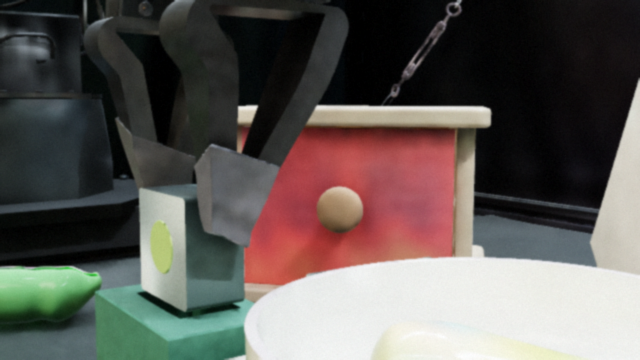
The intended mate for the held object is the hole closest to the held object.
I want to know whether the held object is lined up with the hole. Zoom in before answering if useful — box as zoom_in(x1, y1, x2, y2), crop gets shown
zoom_in(70, 170, 260, 360)
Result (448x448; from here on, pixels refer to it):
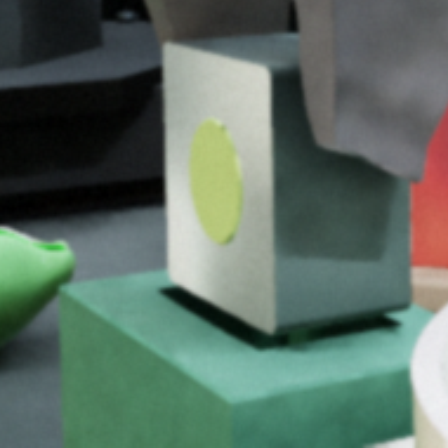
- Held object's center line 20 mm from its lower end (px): [283, 163]
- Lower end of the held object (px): [286, 295]
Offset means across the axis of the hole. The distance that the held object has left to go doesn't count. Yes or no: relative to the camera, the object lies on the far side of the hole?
No
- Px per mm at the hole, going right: 6.7
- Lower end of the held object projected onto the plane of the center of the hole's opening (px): [286, 313]
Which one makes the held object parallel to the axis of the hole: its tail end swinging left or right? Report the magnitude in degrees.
0°
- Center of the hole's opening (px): [274, 306]
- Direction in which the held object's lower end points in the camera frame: [0.00, 0.99, 0.11]
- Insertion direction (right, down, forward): [0.00, 0.99, 0.11]
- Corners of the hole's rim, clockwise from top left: [152, 289], [289, 268], [405, 324], [257, 351]
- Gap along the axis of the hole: 2.7 mm
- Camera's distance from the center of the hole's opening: 26.5 cm
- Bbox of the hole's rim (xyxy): [152, 268, 405, 351]
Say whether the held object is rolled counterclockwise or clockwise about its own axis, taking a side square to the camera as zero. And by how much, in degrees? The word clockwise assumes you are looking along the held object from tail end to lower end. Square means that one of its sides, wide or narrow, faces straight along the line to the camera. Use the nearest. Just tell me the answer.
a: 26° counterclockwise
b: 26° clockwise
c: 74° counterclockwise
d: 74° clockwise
a
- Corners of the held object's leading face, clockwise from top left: [168, 280], [295, 260], [412, 312], [275, 337]
